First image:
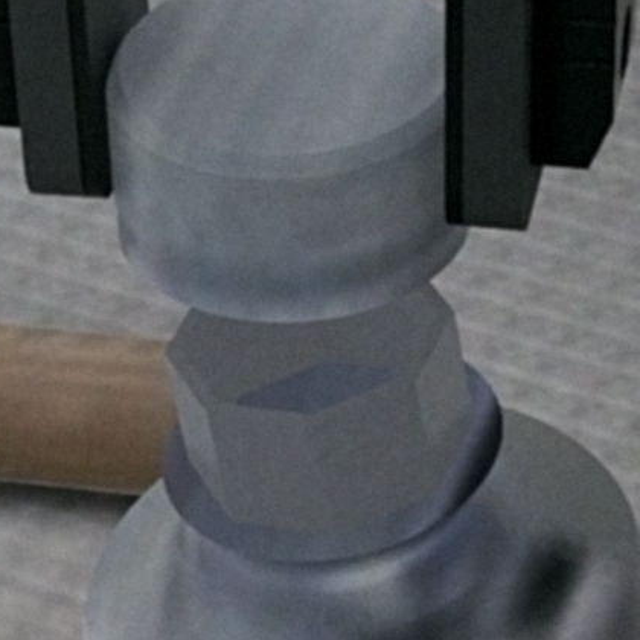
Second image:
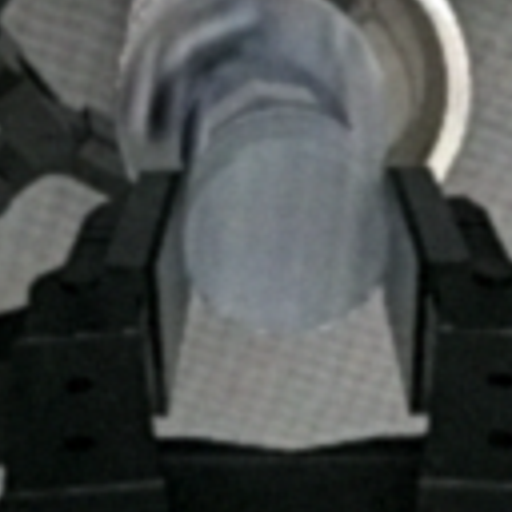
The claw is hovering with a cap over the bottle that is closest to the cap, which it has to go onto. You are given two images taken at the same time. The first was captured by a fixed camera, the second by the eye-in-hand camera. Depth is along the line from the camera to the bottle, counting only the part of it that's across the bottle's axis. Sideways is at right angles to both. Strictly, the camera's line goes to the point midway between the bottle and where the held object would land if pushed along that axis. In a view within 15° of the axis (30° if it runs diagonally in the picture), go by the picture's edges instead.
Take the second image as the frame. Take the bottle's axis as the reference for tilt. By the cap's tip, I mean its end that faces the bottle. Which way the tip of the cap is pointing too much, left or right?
It points too much to the right.
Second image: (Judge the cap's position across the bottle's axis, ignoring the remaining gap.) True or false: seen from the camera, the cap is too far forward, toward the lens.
False
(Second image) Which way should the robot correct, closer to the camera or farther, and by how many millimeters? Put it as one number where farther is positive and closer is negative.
-2.4 mm
